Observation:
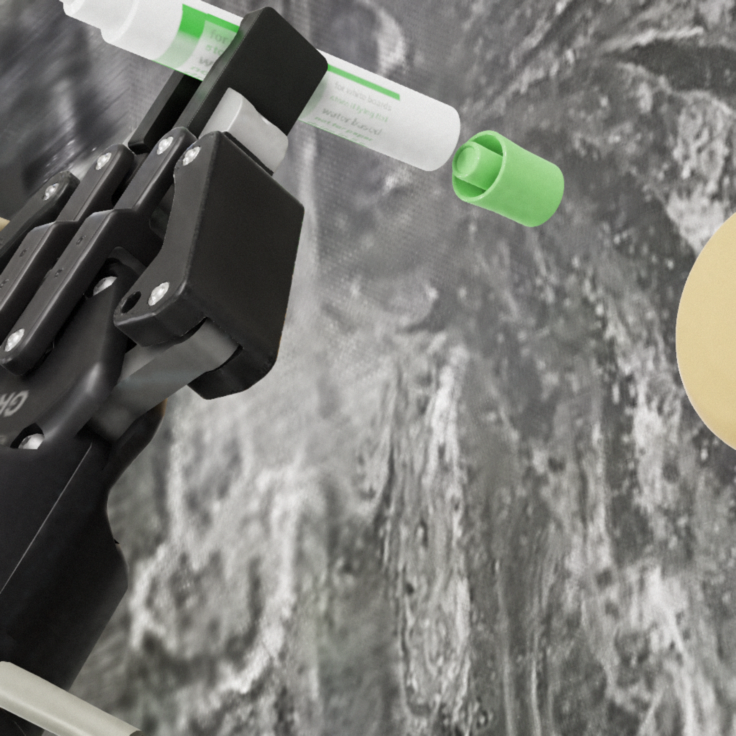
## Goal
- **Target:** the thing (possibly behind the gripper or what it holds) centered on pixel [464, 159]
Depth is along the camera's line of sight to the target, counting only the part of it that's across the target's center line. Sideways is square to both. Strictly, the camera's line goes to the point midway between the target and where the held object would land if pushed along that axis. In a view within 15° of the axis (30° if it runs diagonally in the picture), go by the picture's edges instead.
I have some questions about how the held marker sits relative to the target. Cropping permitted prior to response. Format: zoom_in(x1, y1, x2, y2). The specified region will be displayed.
zoom_in(350, 60, 520, 230)
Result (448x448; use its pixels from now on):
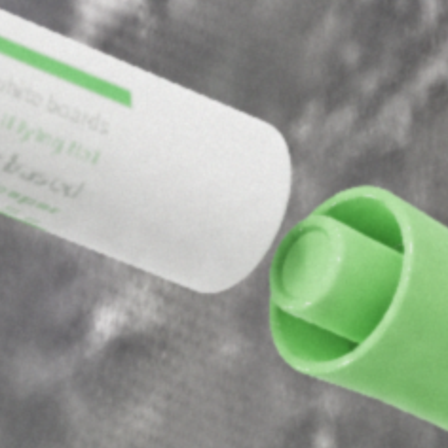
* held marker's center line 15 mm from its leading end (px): [110, 157]
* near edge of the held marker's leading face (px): [282, 230]
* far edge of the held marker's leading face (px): [194, 189]
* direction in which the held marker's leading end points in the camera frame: [0.80, 0.27, 0.54]
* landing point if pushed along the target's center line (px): [270, 224]
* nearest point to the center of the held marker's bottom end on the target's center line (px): [270, 247]
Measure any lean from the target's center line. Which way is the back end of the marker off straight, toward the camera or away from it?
Away from the camera, by 6°.
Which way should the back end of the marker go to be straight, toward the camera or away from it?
Toward the camera, by 6°.
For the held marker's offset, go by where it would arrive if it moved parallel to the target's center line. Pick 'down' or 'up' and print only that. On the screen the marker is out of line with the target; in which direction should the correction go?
down
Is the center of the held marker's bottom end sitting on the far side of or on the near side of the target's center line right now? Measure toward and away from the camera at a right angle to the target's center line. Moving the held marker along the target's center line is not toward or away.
far side
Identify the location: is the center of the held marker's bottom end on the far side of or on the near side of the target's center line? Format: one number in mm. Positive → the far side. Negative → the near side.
6.7
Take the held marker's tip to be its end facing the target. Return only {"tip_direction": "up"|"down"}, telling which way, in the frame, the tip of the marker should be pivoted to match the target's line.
{"tip_direction": "down"}
